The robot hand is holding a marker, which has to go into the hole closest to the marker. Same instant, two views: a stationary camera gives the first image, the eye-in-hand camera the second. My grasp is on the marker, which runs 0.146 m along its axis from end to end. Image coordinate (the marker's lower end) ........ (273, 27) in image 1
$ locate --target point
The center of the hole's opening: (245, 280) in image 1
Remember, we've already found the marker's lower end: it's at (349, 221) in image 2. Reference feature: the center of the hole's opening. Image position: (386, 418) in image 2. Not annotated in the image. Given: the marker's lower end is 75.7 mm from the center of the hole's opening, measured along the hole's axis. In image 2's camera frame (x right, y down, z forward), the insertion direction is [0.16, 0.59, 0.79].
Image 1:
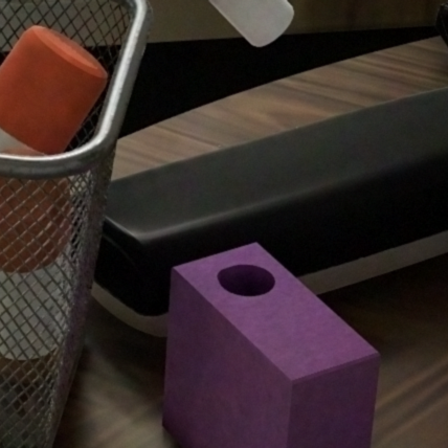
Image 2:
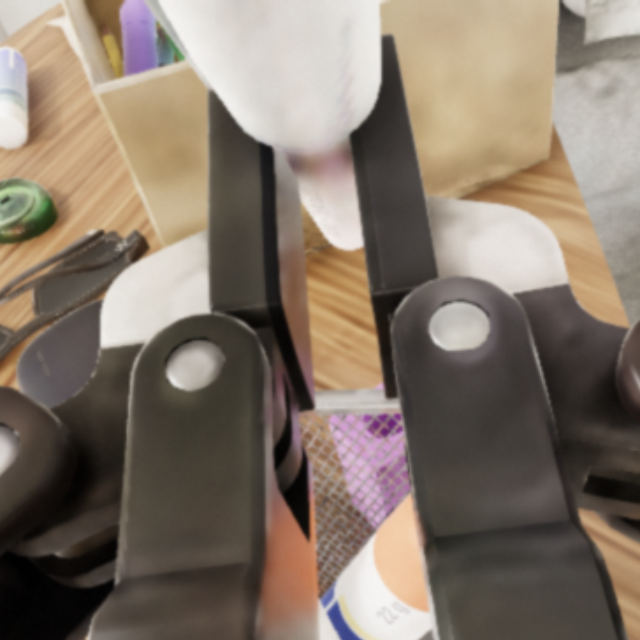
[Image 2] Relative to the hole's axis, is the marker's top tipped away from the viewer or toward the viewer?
Toward
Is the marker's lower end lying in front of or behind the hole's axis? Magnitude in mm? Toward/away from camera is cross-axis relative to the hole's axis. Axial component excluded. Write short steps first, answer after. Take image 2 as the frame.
Image 2: bottom at (349, 221), hole at (386, 418)
Image 1: bottom at (273, 27), hole at (245, 280)
Let g be the gap along the axis, d the offset away from image 2's camera, and s the offset to the right in image 2
s ≈ 0.8 mm
In image 2 it looks 47.5 mm out along the axis: 0.61 g + 0.79 d = 47.5
In image 1 it looks 62.4 mm out along the axis: 0.83 g + 0.08 d - 0.55 s = 62.4
Solving: g = 75.5 mm, d = 1.8 mm
Answer: Behind, 1.8 mm
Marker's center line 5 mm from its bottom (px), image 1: (261, 14)
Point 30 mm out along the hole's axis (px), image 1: (253, 183)
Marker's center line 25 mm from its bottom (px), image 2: (343, 201)
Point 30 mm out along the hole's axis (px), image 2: (373, 355)
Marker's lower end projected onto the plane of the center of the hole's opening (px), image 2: (387, 413)
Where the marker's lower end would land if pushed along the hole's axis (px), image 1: (253, 281)
